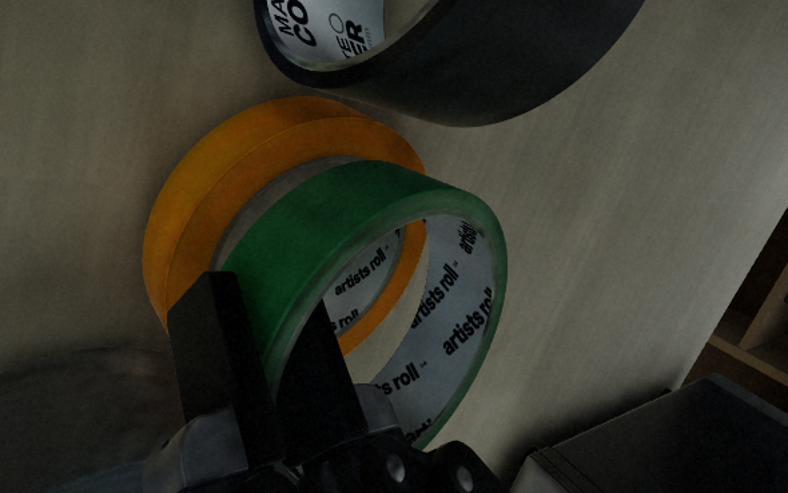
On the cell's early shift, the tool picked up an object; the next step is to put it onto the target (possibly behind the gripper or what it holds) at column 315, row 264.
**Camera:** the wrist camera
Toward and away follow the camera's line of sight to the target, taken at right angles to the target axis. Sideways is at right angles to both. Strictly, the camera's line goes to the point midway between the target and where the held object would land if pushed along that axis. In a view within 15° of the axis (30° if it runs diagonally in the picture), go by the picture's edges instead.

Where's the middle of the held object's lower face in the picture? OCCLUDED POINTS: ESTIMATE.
(337, 308)
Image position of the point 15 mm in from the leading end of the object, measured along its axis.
(372, 335)
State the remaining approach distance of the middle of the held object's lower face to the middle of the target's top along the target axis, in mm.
29 mm
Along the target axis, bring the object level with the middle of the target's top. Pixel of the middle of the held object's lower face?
(289, 259)
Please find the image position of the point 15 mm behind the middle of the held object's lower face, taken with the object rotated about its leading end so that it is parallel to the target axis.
(368, 340)
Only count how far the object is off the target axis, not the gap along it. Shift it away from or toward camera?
Away
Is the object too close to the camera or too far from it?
Too close
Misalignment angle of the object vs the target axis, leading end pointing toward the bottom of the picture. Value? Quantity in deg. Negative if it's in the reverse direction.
6
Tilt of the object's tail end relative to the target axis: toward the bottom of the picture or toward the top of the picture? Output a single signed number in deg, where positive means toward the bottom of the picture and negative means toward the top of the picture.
-6
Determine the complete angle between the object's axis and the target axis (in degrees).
6
